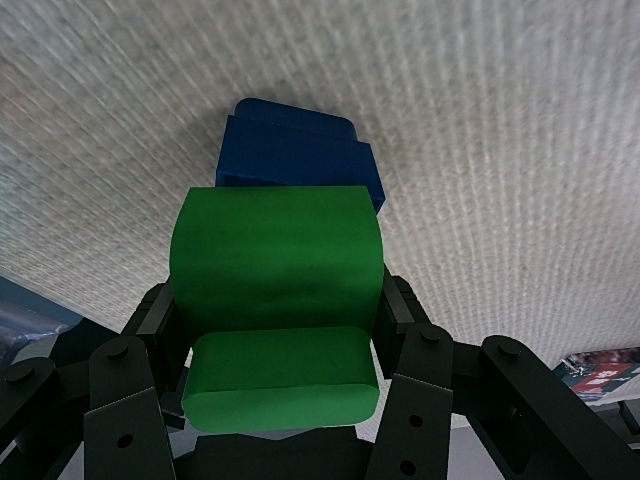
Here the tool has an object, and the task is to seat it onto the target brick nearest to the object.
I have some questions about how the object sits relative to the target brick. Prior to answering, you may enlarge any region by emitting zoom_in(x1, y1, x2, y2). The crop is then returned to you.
zoom_in(170, 120, 530, 480)
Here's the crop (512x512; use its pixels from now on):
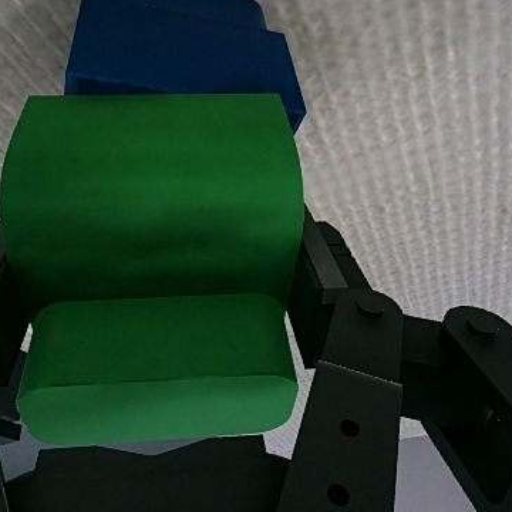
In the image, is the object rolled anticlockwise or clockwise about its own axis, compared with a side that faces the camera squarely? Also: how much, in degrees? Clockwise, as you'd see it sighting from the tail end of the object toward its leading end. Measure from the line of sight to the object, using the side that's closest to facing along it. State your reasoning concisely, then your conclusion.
Across its leading end, its midline runs from (50, 191) to (267, 185)
Square to the camera, that would run from (49, 187) to (266, 189)
So it's rolled about 3° anticlockwise
So: anticlockwise, 3 degrees
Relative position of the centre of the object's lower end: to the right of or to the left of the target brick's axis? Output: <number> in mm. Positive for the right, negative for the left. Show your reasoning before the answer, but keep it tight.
Leading end at (160, 188), target brick at (169, 173)
Gap along the axis ≈ 5.8 mm
Pushed straight on, it lands at (160, 173)
Its miss has a component of 8.5 px to the left
Scale that way ≈ 3.37 px/mm
Offset = 8.5 / 3.37 = 2.5 mm
So: -2.5
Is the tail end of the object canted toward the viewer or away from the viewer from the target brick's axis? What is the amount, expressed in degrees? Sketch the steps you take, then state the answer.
Leading end at (160, 188)
50 mm back along its center line: (159, 343)
If it were straight, that would be at (159, 360)
The difference has a component of 14.4 px toward the viewer
At about 1.8 px/mm, that's 14.4 / 1.8 = 8.0 mm
Its tail end leans asin(8.0 / 50) = 9° that way, so its leading end points away from the viewer
So: toward, 9 degrees
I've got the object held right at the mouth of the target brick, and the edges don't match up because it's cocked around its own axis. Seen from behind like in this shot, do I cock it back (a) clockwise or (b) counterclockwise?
a
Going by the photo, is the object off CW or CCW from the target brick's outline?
It's off 13° CCW.
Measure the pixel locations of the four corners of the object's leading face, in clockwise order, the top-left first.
(27, 95), (279, 92), (258, 256), (67, 263)
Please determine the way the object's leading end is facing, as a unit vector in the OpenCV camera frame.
[-0.08, -0.63, 0.77]
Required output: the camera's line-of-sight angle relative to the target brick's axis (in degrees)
49 degrees
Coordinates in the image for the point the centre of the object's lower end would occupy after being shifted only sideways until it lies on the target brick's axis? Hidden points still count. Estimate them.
(169, 188)
